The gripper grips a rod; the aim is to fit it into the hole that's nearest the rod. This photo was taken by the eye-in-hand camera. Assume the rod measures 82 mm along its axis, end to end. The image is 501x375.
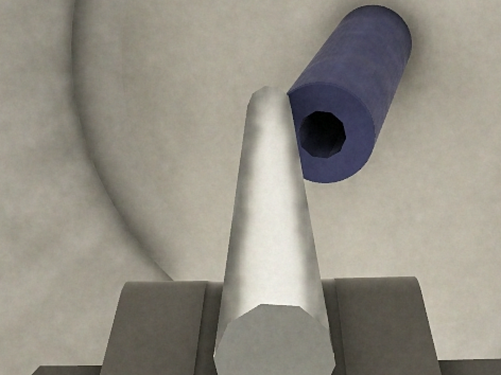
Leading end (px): (269, 108)
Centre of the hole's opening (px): (321, 134)
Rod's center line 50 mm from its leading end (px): (271, 200)
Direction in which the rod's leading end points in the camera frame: [-0.02, -0.28, 0.96]
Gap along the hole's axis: 3.0 mm
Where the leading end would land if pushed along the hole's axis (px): (274, 101)

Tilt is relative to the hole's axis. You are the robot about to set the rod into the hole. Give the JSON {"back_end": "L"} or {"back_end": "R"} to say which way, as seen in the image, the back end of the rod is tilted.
{"back_end": "R"}

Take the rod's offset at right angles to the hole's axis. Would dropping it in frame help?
Yes

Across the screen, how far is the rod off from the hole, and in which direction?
6.5 mm to the left

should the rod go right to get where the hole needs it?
yes

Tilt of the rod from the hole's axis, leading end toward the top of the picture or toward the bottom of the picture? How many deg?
Down, 9°
